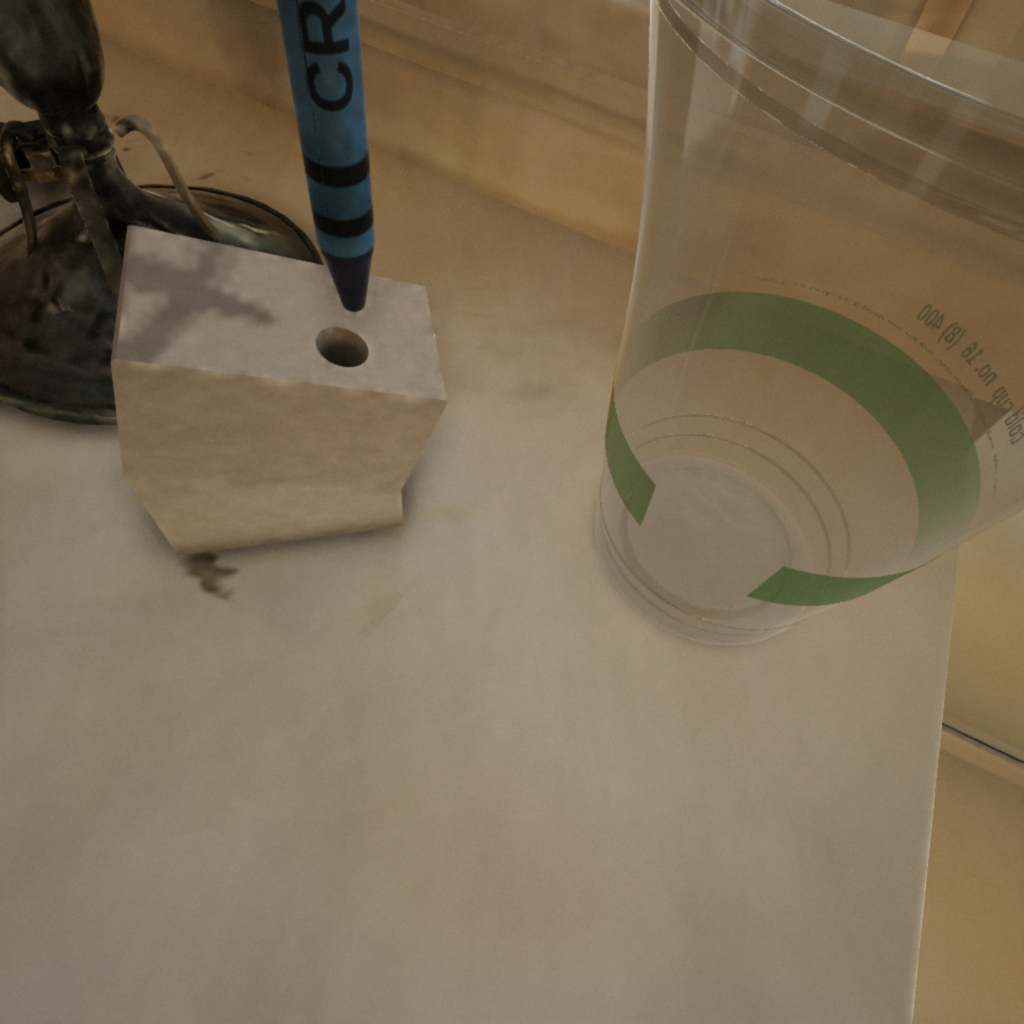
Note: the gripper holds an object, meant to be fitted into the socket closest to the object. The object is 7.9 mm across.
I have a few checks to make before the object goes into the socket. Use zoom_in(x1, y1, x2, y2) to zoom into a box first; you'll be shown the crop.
zoom_in(140, 90, 530, 480)
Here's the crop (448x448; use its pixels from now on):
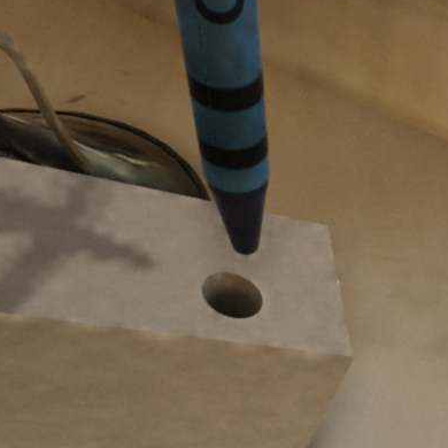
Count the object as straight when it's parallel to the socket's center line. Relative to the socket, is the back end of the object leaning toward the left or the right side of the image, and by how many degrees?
Toward the left side, 16.5 degrees
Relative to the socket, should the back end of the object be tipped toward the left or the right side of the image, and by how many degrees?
Toward the right side, 16.5 degrees
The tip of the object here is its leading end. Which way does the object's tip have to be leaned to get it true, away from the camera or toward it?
Toward
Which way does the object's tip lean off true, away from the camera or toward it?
Away
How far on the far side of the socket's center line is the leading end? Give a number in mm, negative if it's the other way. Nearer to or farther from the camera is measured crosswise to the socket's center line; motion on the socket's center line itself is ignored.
0
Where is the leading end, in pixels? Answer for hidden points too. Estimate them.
[246, 247]
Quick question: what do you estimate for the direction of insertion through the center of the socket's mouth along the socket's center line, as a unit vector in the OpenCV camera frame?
[-0.41, 0.49, 0.77]
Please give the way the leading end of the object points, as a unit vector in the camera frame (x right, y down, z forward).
[-0.13, 0.46, 0.88]
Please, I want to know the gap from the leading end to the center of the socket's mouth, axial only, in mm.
10 mm
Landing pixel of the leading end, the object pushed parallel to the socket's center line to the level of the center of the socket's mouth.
[231, 296]
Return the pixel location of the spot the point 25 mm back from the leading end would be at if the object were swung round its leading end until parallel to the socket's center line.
[296, 76]
